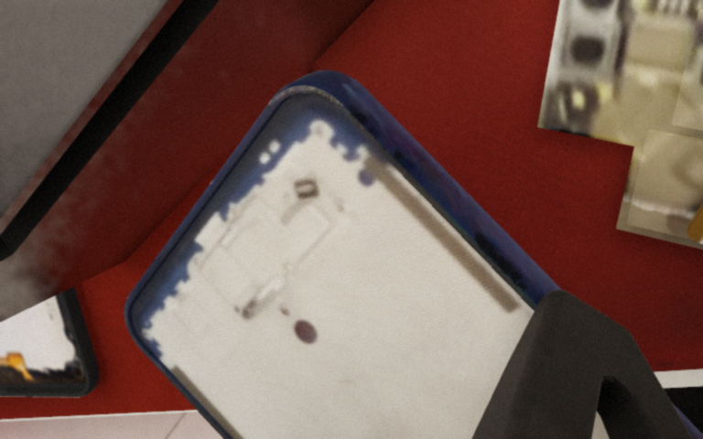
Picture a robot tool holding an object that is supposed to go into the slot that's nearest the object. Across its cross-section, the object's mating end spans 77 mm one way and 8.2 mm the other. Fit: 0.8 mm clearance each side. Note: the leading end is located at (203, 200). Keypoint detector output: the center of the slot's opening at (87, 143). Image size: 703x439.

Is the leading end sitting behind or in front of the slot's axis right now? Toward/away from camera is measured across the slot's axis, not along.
behind
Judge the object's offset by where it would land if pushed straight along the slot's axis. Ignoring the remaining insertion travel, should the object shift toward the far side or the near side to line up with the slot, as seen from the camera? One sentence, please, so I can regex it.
It should shift toward the near side.
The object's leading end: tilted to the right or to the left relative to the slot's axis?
left
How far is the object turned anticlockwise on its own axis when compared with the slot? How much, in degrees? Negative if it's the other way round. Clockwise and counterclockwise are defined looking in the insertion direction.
7
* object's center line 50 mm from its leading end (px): (400, 407)
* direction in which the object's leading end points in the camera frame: [-0.69, -0.72, 0.05]
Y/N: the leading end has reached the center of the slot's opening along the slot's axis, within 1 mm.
no
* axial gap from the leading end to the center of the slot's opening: 19 mm
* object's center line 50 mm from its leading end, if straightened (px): (379, 425)
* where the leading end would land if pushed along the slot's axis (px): (139, 118)
